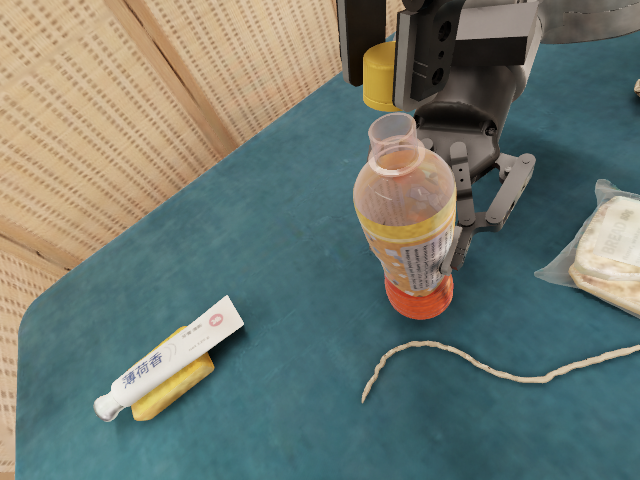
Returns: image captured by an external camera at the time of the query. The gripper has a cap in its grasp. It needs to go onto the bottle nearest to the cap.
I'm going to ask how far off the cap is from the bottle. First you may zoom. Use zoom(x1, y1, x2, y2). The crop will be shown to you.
zoom(340, 50, 470, 180)
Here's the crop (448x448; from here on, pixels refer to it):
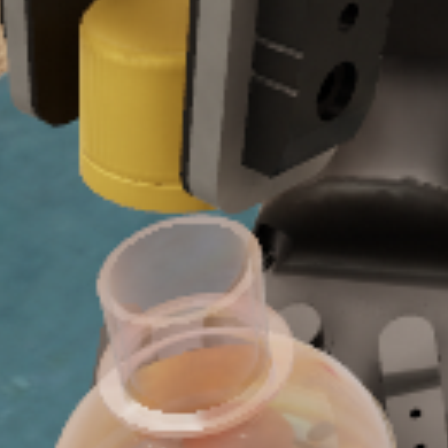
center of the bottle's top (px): (177, 268)
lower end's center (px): (186, 158)
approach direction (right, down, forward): [0.32, 0.54, 0.78]
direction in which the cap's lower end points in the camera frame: [0.12, 0.64, 0.76]
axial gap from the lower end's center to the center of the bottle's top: 17 mm
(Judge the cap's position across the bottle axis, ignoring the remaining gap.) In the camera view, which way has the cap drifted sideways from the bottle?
To the right
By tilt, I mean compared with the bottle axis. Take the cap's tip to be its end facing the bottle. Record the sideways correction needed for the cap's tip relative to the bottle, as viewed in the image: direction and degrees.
Right, 11.1°
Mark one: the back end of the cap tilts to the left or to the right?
right
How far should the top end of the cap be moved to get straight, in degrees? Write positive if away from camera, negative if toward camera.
-6.2°
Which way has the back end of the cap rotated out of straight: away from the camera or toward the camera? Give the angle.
Away from the camera, 6.2°
